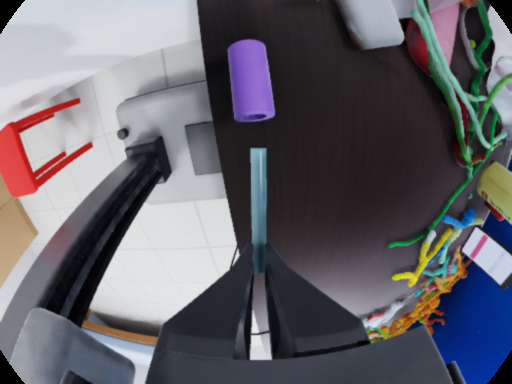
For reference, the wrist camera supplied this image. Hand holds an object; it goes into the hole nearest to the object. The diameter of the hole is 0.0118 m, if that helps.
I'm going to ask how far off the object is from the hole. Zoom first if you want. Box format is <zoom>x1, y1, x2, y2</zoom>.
<zoom>180, 100, 310, 230</zoom>
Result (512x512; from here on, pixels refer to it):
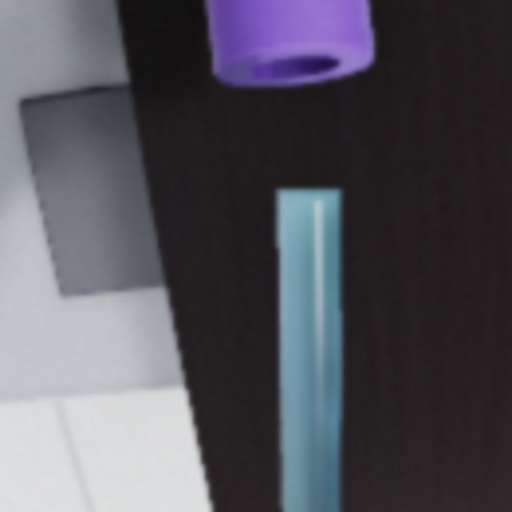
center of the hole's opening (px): (294, 68)
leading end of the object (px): (309, 190)
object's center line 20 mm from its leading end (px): (310, 348)
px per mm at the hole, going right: 8.0
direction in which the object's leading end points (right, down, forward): [-0.01, -0.98, -0.20]
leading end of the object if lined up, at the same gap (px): (308, 190)
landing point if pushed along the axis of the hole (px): (295, 68)

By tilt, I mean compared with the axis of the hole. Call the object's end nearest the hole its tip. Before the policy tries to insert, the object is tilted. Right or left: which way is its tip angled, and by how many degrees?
Right, 6 degrees

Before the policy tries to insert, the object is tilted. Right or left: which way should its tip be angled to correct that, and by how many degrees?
Left, 6 degrees
